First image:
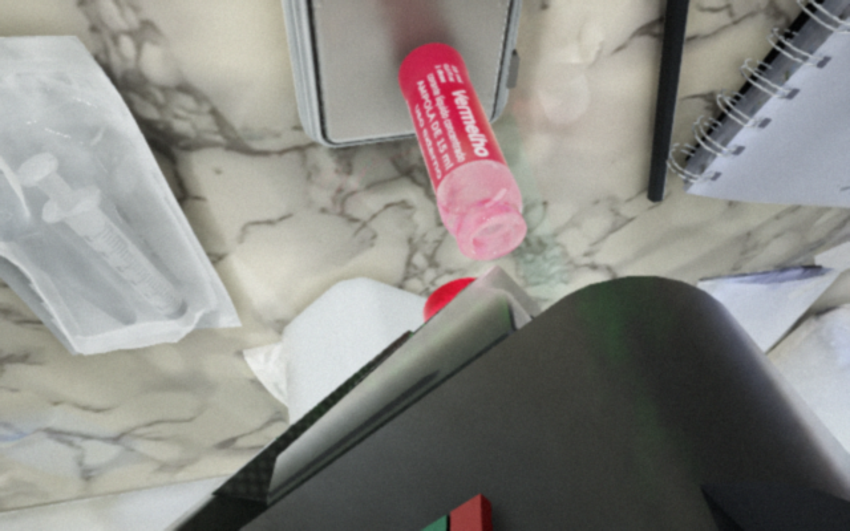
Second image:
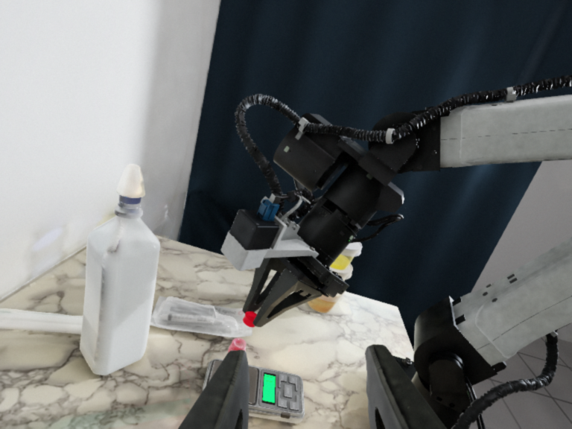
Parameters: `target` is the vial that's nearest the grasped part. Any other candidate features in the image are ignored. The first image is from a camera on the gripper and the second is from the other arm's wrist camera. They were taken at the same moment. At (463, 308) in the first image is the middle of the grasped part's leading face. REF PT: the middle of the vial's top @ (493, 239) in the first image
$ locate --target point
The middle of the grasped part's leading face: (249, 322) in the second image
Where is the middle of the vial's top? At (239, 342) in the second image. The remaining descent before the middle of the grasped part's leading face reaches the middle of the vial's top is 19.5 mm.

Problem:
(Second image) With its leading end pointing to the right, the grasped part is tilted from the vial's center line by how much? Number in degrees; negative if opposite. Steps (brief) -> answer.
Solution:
Leading end at (249, 322)
10 mm back along its center line: (253, 315)
If it were straight, that would be at (251, 315)
The difference has a component of 2.2 px to the right
At about 0.9 px/mm, that's 2.2 / 0.9 = 2.4 mm
Its tail end leans asin(2.4 / 10) = 14° that way, so its leading end points to the left
Answer: -14

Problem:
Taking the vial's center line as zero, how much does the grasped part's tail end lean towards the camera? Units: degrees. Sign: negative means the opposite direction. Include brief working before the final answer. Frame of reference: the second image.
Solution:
Leading end at (249, 322)
10 mm back along its center line: (253, 315)
If it were straight, that would be at (251, 315)
The difference has a component of 0.5 px further from the camera
At about 0.58 px/mm, that's 0.5 / 0.58 = 0.9 mm
Its tail end leans asin(0.9 / 10) = 5° that way, so its leading end points nearer to the camera
Answer: -5

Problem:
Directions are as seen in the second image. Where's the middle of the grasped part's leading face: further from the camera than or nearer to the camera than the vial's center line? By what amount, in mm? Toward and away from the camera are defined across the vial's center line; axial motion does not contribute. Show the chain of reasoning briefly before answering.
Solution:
The second image: leading end at (249, 322), vial at (239, 342)
The first image: leading end at (463, 308), vial at (493, 239)
Let g be the gap along the axis, d the offset away from the second image's camera, and s the offset to the right in the second image
s ≈ 4.3 mm
In the second image it looks 23.0 mm out along the axis: 0.74 g + 0.67 d = 23.0
In the first image it looks 10.4 mm out along the axis: 0.81 g - 0.24 d - 0.53 s = 10.4
Solving: g = 19.5 mm, d = 12.8 mm
Answer: 12.8 mm further

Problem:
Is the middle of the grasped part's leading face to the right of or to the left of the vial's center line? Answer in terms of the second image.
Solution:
Right
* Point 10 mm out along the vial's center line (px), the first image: (506, 276)
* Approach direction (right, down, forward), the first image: [-0.22, -0.78, 0.58]
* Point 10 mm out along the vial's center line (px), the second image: (241, 335)
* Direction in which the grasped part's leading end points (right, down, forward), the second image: [-0.50, 0.84, 0.23]
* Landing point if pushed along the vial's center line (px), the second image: (245, 335)
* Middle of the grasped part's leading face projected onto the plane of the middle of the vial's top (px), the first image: (440, 232)
